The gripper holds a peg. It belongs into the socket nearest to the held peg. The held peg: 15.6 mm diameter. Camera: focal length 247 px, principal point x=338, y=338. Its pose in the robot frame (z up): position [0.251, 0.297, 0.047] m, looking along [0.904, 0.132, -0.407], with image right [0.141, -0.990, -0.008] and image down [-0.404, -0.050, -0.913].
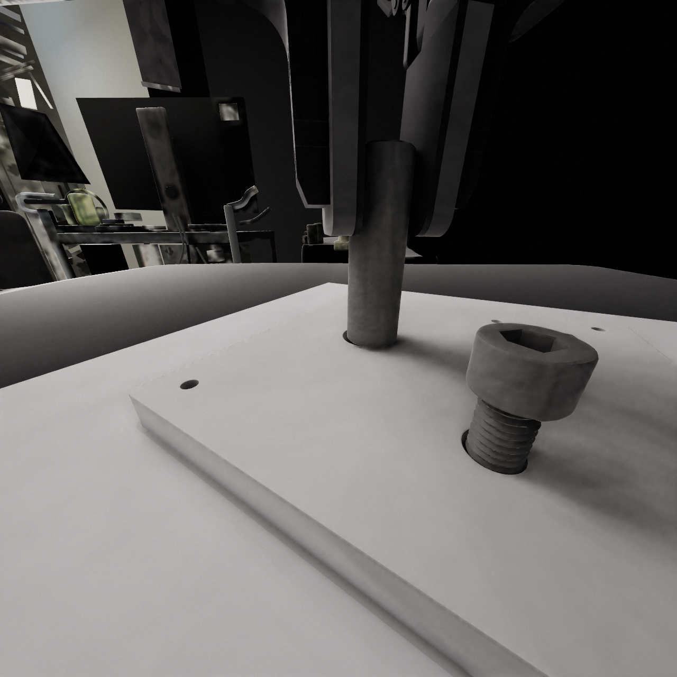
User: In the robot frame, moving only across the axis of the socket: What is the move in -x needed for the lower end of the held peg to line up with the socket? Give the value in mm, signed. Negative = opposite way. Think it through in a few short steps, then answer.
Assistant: Move right ≈ -1.0 mm, along [0.01, -1.00, 0.00]
Move away from the camera ≈ 2.8 mm, along [1.00, 0.01, 0.00]
x: -1.0 × 0.01 + 2.8 × 1.0 = 2.8 mm
=> -2.8
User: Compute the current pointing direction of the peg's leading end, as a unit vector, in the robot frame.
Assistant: [-0.02, 0.01, -1.00]
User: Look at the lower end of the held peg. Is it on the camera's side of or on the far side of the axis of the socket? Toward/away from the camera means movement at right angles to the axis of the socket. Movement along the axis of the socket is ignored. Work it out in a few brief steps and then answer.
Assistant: Leading end at x=371, y=337, socket at x=368, y=335
Gap along the axis ≈ 0.4 mm
Pushed straight in, it lands at x=371, y=338
Its miss has a component of 3.4 px towards the camera
Scale that way ≈ 1.23 px/mm
Offset = 3.4 / 1.23 = 2.8 mm
=> Camera's side
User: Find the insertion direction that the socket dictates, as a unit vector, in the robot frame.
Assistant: [0.00, 0.00, -1.00]
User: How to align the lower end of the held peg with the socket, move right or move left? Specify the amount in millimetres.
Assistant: Left, 1.0 mm
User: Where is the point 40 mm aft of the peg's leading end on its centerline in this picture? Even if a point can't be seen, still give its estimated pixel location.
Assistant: x=380, y=193
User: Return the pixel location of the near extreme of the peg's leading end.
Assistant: x=371, y=348
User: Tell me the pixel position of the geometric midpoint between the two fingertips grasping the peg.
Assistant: x=380, y=201
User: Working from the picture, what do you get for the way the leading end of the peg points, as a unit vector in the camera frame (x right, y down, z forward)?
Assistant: [0.00, 0.92, 0.39]
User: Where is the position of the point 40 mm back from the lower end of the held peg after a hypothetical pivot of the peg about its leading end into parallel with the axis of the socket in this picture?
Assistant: x=378, y=192
